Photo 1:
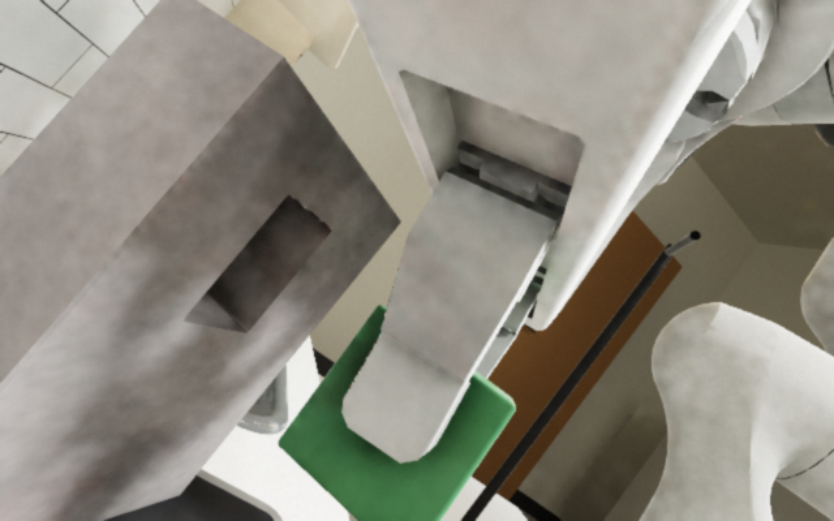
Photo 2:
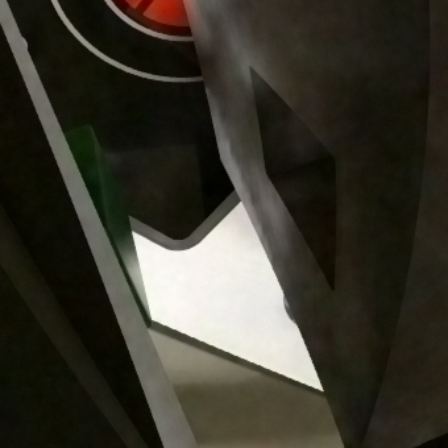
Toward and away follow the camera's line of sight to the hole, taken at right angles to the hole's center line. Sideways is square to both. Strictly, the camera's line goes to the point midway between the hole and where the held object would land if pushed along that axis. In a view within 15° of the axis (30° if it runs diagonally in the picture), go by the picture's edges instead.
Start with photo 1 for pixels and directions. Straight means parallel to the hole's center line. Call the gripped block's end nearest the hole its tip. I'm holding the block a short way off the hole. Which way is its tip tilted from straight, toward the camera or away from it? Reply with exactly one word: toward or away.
toward
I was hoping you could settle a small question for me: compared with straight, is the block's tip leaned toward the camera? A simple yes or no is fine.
Yes
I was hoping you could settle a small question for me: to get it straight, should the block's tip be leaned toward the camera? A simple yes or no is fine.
No
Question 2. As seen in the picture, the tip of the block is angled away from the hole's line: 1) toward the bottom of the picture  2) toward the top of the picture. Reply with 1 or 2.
1
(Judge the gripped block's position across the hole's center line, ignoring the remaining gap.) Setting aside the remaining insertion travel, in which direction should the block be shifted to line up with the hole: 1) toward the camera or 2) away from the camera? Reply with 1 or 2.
1
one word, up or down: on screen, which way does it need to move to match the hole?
up
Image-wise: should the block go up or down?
Up
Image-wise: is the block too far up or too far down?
Too far down
